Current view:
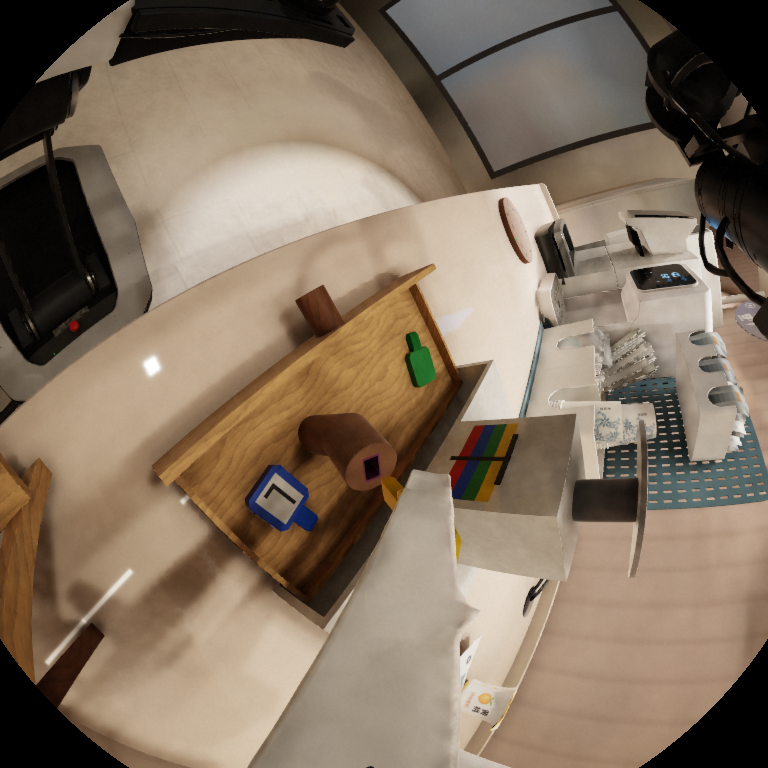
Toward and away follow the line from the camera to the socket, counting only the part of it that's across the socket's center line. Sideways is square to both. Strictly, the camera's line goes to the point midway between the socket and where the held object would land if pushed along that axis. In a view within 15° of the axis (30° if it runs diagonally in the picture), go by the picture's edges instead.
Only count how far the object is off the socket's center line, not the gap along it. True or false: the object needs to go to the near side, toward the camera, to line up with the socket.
False

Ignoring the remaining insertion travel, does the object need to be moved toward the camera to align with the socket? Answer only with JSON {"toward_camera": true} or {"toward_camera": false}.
{"toward_camera": false}
